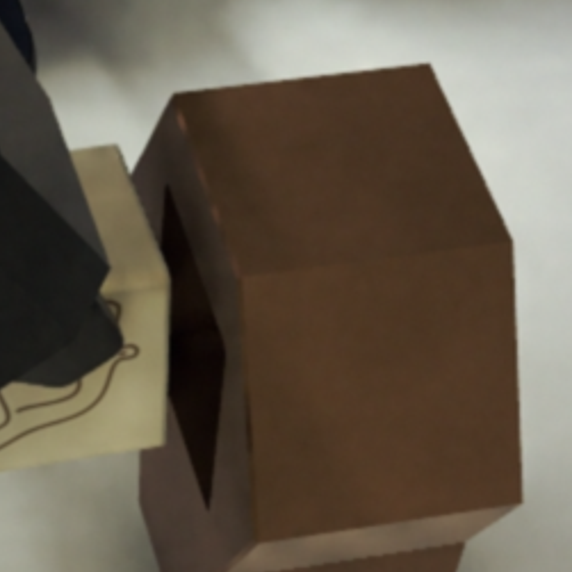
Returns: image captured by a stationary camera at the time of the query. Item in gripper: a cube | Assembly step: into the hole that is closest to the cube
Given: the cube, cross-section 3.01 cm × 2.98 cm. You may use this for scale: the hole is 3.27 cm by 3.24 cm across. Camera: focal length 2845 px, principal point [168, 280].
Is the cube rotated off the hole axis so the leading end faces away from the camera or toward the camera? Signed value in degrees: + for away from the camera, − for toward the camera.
-0.2
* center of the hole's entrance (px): [187, 347]
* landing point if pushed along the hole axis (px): [182, 288]
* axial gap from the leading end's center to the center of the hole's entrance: 5.7 mm
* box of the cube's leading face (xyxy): [114, 139, 171, 449]
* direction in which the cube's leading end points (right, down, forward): [0.97, -0.14, 0.21]
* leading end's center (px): [141, 293]
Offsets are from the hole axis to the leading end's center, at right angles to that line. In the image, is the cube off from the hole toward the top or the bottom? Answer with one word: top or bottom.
top
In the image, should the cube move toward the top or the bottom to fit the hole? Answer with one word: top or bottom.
bottom
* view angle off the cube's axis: 78.7 deg
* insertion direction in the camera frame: [0.97, -0.13, 0.21]
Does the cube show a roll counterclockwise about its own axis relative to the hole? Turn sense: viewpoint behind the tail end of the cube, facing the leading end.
yes
